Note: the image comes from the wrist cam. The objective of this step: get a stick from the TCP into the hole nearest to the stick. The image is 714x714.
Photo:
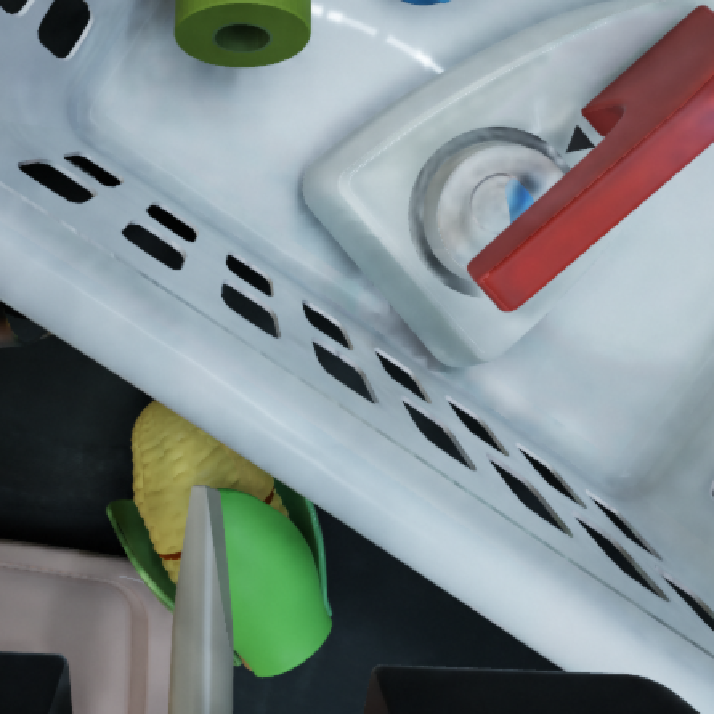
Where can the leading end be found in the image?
(206, 487)
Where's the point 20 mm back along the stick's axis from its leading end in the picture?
(203, 589)
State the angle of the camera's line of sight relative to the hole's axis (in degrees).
62.7°
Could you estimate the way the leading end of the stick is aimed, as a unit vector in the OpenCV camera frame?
[0.03, -0.92, 0.38]
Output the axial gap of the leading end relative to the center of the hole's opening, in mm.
103.9 mm
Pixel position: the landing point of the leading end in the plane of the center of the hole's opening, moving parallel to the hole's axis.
(218, 38)
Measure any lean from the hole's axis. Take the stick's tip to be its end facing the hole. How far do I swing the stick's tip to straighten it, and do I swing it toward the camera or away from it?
12.4°, toward the camera
